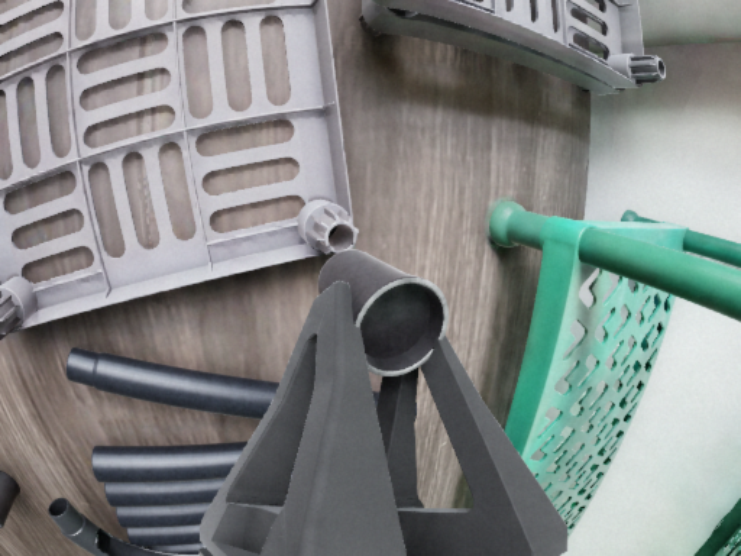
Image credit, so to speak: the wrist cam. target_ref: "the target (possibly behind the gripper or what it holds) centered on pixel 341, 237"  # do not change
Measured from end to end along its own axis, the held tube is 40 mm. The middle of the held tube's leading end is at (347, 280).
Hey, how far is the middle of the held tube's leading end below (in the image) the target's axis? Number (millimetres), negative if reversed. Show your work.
Leading end at (347, 280), target at (341, 237)
Gap along the axis ≈ 31.7 mm
Pushed straight on, it lands at (325, 258)
Its miss has a component of 19.1 px toward the bottom of the picture
Scale that way ≈ 2.31 px/mm
Offset = 19.1 / 2.31 = 8.3 mm
Answer: 8.3
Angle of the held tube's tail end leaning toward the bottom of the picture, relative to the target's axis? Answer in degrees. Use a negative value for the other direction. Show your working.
Leading end at (347, 280)
30 mm back along its center line: (386, 314)
If it were straight, that would be at (382, 312)
The difference has a component of 2.7 px toward the bottom of the picture
At about 3.36 px/mm, that's 2.7 / 3.36 = 0.8 mm
Its tail end leans asin(0.8 / 30) = 2° that way, so its leading end points toward the top of the picture
Answer: 2
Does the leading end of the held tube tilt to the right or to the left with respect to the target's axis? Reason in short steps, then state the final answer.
Leading end at (347, 280)
30 mm back along its center line: (386, 314)
If it were straight, that would be at (382, 312)
The difference has a component of 4.8 px to the right
At about 3.41 px/mm, that's 4.8 / 3.41 = 1.4 mm
Its tail end leans asin(1.4 / 30) = 3° that way, so its leading end points to the left
Answer: left
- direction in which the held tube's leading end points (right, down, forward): [-0.41, -0.31, 0.86]
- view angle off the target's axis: 20 deg
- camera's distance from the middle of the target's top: 15.6 cm
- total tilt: 3 deg
